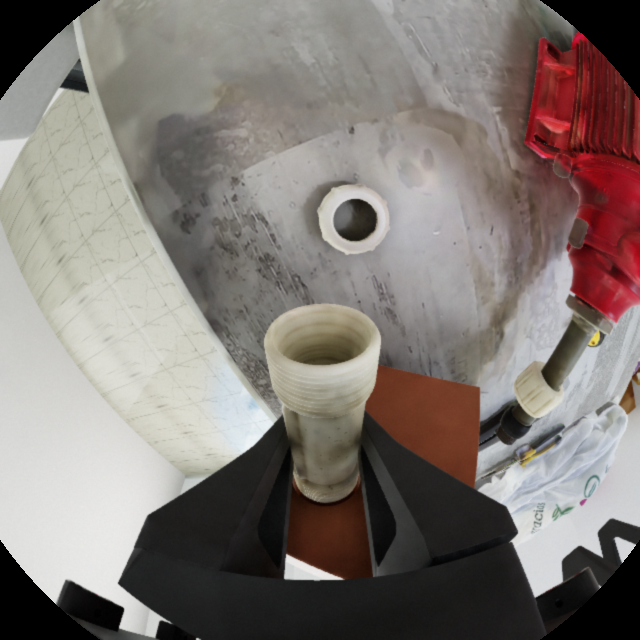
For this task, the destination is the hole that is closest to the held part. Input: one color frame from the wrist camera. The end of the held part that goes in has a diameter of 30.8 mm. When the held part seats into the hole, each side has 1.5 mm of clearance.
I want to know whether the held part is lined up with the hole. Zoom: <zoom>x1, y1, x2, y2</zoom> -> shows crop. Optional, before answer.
<zoom>180, 250, 460, 530</zoom>
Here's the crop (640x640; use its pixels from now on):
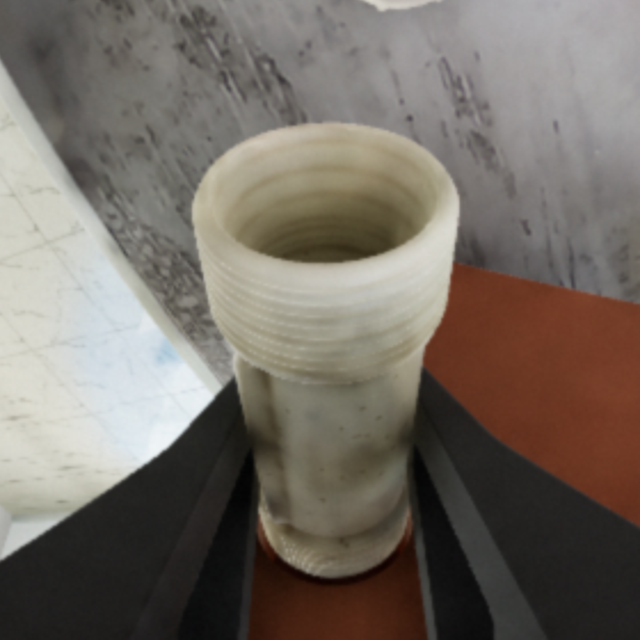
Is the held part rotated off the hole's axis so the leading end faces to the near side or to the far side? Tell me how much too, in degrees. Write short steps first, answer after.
If it were straight, the held part would be seen about 28° from end-on
It's seen about 24° from end-on
Its rear end leans 28 - 24 = 4° to the near side, so its leading end points to the far side
Answer: 4° to the far side
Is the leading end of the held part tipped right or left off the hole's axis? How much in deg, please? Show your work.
Leading end at (334, 515)
50 mm back along its center line: (331, 382)
If it were straight, that would be at (326, 367)
The difference has a component of 3.9 px right
At about 6.48 px/mm, that's 3.9 / 6.48 = 0.6 mm
Its rear end leans asin(0.6 / 50) = 1° that way, so its leading end points left
Answer: 1° left
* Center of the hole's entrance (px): (334, 516)
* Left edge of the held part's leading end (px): (263, 517)
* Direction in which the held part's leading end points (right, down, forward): [0.03, 0.84, 0.54]
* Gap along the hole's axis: 1.0 mm
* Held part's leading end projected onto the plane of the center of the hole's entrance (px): (334, 517)
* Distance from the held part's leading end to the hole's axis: 0.2 mm
